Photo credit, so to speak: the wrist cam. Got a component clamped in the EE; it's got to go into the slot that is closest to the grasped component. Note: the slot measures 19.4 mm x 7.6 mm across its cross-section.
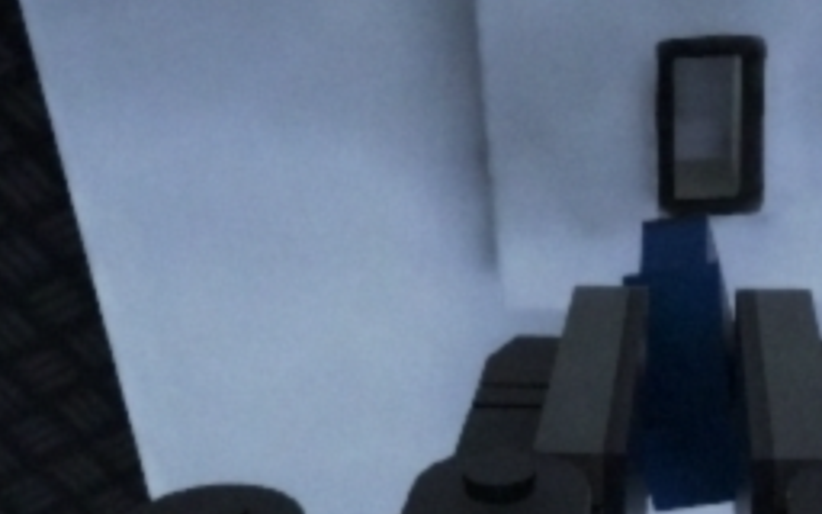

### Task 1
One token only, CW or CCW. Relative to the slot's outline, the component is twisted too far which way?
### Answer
CCW
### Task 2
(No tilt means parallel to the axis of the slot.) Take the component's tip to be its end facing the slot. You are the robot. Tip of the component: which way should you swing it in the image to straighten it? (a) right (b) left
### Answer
b
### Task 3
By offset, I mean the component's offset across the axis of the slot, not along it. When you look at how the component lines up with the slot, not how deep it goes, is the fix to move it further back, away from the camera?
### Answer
No
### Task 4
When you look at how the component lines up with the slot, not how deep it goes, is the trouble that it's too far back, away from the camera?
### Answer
Yes
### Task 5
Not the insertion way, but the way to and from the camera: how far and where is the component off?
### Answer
2.6 mm too far from the camera
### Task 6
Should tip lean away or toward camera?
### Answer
toward
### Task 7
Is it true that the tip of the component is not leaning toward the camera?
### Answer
Yes
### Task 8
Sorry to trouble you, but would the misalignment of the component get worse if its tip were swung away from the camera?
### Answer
Yes
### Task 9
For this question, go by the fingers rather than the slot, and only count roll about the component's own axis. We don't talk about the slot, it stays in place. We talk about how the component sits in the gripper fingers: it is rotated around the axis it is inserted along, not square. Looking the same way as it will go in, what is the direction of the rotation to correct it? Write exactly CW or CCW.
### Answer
CW
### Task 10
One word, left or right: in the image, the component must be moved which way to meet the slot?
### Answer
right
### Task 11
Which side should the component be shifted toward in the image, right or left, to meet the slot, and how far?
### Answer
Right, 3.6 mm
